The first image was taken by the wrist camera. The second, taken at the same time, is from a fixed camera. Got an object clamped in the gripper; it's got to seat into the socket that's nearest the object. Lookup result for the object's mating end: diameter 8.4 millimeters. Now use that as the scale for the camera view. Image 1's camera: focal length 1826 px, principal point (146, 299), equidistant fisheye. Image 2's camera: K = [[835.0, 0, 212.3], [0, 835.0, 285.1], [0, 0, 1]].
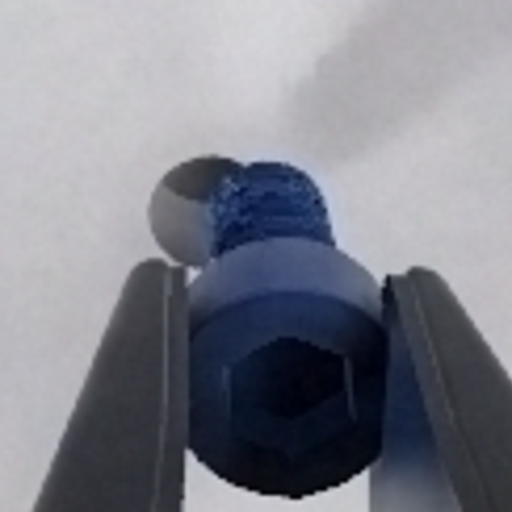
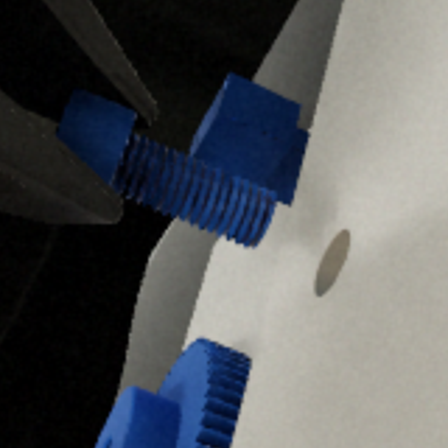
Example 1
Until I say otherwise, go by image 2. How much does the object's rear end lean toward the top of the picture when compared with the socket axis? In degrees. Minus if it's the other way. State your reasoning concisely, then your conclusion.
Leading end at (263, 221)
20 mm back along its center line: (118, 162)
If it were straight, that would be at (119, 158)
The difference has a component of 3.6 px toward the bottom of the picture
At about 8.05 px/mm, that's 3.6 / 8.05 = 0.4 mm
Its rear end leans asin(0.4 / 20) = 1° that way, so its leading end points toward the top of the picture
Answer: -1
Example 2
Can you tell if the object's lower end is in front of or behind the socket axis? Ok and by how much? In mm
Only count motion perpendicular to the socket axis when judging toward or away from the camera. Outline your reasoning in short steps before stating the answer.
Image 2: leading end at (263, 221), socket at (331, 262)
Image 1: leading end at (265, 214), socket at (211, 214)
Let g be the gap along the axis, d the offset away from image 2's camera, and s the offset downward in image 2
s ≈ -1.4 mm
In image 2 it looks 10.1 mm out along the axis: 0.95 g + 0.31 d = 10.1
In image 1 it looks 0.3 mm out along the axis: 0.37 g - 0.78 d - 0.5 s = 0.3
Solving: g = 9.1 mm, d = 4.8 mm
Answer: 4.8 mm behind
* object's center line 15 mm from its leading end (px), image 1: (275, 302)
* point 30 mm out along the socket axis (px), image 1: (225, 404)
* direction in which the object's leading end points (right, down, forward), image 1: [0.02, -0.40, 0.92]
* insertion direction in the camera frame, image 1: [0.00, -0.42, 0.91]
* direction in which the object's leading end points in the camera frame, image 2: [0.92, 0.35, 0.19]
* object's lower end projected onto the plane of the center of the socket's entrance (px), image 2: (325, 248)
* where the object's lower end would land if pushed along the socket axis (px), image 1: (258, 168)
